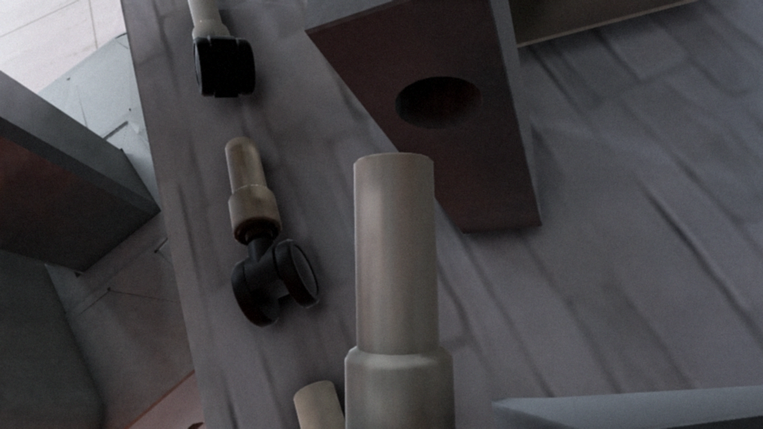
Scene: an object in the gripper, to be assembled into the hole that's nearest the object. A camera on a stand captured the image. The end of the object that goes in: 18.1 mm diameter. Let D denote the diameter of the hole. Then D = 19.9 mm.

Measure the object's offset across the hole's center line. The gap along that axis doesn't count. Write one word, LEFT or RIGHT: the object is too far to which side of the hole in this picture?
LEFT
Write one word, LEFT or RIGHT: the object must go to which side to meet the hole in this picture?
RIGHT
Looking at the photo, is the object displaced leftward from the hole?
Yes
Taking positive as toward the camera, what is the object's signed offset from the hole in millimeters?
+7.6 mm
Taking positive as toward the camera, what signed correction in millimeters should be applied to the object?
-7.6 mm
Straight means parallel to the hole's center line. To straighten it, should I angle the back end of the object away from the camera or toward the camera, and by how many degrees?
Toward the camera, 15 degrees
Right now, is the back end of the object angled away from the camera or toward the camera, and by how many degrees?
Away from the camera, 15 degrees
